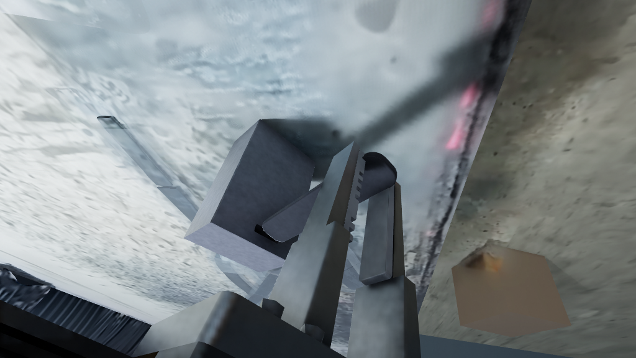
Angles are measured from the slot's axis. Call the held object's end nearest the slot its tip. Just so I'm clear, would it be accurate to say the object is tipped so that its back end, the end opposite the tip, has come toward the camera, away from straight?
Yes
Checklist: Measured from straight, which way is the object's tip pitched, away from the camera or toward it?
The tip is pitched 2° away from the camera.
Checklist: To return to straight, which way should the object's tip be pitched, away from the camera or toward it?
The tip should be pitched 2° toward the camera.
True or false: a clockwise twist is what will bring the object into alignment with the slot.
False
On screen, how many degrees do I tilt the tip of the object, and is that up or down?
5°, up
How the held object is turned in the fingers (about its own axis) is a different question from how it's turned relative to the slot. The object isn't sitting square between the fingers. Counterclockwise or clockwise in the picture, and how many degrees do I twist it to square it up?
Counterclockwise, 5°
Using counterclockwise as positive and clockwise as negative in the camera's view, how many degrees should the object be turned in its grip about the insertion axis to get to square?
+5°
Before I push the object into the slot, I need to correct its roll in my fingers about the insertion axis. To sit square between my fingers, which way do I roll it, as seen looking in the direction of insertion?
Counterclockwise
